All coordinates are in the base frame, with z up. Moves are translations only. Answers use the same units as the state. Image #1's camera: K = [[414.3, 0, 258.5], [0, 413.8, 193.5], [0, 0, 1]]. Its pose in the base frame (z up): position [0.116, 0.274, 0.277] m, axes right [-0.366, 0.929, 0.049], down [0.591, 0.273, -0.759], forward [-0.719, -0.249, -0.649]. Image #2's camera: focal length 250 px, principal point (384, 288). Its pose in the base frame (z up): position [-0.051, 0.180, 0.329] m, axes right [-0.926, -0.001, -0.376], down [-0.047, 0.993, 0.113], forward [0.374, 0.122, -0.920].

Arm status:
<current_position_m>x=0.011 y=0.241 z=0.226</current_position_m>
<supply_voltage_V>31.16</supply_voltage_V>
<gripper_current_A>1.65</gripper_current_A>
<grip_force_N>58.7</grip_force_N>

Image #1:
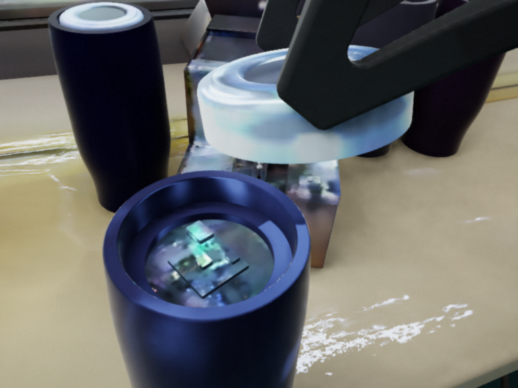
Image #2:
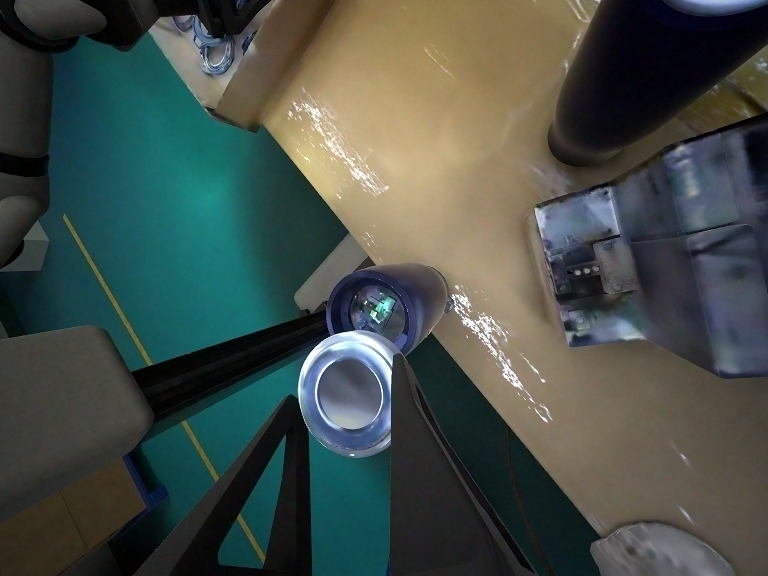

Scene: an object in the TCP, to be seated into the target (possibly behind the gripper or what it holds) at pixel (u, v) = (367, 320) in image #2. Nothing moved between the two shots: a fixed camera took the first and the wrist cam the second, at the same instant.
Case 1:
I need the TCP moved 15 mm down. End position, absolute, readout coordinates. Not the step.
x=0.011 y=0.241 z=0.211

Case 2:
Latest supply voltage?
31.16 V
